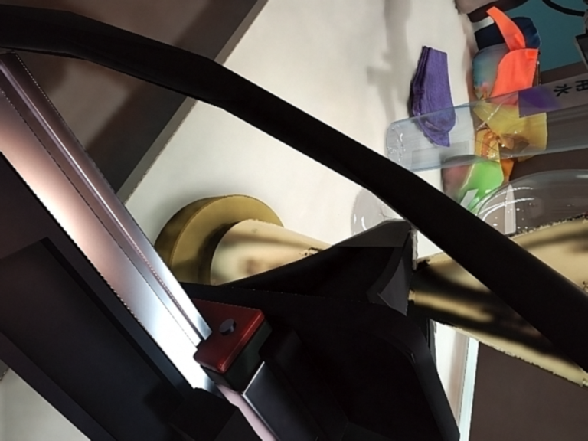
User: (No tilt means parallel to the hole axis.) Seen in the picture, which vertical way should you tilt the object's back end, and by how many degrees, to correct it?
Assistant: Down, 3°
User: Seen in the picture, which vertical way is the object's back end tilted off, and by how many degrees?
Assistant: Up, 3°
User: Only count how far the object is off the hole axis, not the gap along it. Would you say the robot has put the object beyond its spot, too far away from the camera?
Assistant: No
